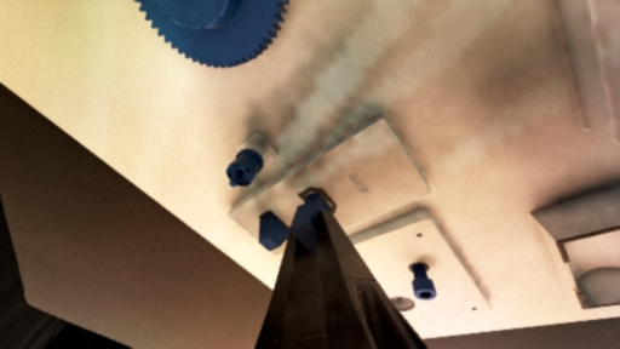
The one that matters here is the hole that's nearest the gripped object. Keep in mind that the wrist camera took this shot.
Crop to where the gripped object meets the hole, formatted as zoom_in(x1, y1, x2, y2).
zoom_in(250, 120, 380, 250)
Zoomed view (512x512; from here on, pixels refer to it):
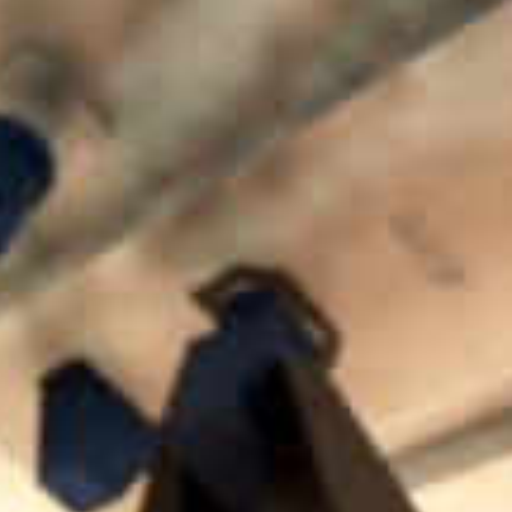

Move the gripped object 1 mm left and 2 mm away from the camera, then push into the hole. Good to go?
Not yet. Swing the gripped object's tail end 2° right, pivoting on its leading end. Then make that move, and push it straight in.

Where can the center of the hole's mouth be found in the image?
(274, 326)

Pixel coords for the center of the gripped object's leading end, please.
(278, 329)

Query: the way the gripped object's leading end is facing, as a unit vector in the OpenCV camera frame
[0.21, -0.56, 0.80]

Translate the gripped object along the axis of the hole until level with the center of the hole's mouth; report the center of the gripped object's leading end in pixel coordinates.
(281, 314)
